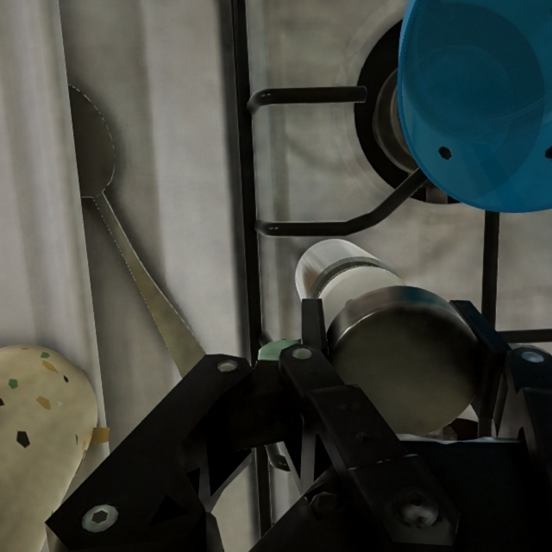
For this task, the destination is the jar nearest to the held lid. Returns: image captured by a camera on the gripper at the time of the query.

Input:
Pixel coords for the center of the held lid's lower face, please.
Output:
(394, 351)
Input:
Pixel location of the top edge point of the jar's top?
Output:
(369, 268)
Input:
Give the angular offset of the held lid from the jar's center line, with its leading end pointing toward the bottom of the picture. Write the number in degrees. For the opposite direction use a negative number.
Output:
-10.1
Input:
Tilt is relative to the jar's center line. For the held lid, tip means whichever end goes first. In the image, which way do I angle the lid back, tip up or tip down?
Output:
Tip down
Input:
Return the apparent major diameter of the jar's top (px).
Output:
105
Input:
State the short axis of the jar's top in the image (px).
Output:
98
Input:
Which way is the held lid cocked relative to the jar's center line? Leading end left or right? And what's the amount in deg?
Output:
2.4° right
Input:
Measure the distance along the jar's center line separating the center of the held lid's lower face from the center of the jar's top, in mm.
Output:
36.5
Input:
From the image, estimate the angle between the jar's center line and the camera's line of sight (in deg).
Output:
19.3
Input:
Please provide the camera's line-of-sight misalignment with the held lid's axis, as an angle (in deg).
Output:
31.1
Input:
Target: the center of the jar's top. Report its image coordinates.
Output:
(367, 320)
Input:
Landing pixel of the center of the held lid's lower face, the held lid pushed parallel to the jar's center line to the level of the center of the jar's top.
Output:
(368, 319)
